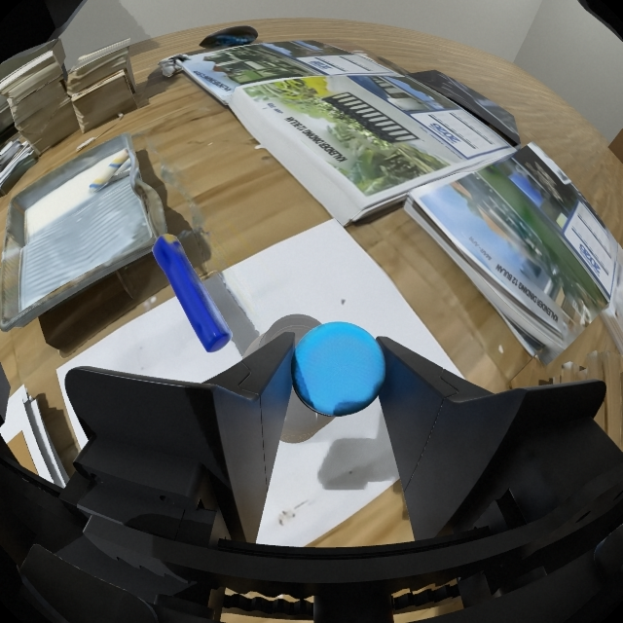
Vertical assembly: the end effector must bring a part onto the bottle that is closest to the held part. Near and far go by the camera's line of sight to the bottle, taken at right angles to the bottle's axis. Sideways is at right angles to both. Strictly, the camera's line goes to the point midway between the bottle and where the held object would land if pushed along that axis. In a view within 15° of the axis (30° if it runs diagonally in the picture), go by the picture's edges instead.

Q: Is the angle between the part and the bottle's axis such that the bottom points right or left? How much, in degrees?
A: Right, 1°
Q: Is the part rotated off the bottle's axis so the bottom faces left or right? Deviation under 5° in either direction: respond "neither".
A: neither
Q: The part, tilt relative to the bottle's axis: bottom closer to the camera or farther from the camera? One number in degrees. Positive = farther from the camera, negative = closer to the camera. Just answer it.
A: 6
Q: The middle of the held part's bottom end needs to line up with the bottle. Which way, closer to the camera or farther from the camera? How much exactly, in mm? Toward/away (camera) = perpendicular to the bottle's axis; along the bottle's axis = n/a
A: Farther, 5.6 mm
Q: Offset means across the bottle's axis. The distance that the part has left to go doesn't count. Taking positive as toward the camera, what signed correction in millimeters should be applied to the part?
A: -5.6 mm
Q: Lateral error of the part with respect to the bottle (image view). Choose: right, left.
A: Right
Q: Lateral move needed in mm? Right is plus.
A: -16.9 mm
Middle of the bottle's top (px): (298, 344)
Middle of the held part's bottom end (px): (334, 373)
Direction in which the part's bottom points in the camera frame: [-0.05, 0.34, 0.94]
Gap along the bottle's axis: 3.1 mm
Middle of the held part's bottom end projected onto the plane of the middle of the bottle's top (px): (332, 375)
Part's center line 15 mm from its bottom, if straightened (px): (342, 363)
